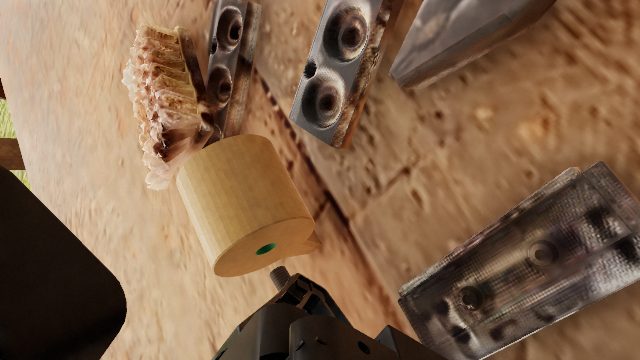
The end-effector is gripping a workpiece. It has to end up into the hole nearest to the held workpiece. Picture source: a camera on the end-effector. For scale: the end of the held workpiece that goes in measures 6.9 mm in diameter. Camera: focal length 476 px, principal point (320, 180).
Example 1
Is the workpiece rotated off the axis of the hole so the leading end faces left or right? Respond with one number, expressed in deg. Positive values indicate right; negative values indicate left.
-5

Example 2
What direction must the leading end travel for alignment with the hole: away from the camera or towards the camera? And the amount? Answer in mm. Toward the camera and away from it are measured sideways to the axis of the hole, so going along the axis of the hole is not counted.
towards, 3.4 mm

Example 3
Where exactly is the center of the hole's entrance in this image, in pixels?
(265, 249)

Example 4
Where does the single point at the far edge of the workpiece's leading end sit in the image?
(277, 272)

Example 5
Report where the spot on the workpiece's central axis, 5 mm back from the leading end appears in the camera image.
(283, 281)

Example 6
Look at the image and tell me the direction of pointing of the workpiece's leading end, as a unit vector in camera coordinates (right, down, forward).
[-0.53, -0.76, 0.38]

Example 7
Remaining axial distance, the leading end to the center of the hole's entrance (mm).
8.1 mm

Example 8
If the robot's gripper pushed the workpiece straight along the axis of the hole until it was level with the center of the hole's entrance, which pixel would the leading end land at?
(267, 251)
